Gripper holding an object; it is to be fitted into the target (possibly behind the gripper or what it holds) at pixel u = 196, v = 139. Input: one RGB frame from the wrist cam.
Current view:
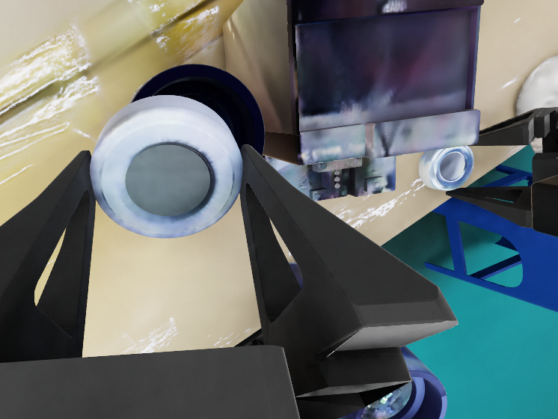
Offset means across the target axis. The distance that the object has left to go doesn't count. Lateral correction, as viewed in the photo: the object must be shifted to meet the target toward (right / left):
Right
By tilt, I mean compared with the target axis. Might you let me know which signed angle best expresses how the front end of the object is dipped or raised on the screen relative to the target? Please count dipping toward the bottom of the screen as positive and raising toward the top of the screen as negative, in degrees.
-22°
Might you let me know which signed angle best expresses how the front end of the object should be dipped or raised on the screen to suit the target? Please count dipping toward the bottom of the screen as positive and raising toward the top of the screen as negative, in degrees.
+22°
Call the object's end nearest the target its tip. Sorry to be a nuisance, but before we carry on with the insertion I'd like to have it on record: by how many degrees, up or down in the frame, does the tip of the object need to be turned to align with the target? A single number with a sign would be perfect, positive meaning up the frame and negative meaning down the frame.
-22°
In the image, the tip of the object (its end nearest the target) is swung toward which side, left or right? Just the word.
right
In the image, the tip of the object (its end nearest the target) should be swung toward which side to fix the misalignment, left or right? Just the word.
left
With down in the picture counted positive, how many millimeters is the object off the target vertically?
8.7 mm
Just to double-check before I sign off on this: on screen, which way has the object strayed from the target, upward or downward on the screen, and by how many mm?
Downward, 8.7 mm
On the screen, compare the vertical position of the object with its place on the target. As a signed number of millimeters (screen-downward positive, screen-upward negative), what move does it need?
-8.7 mm
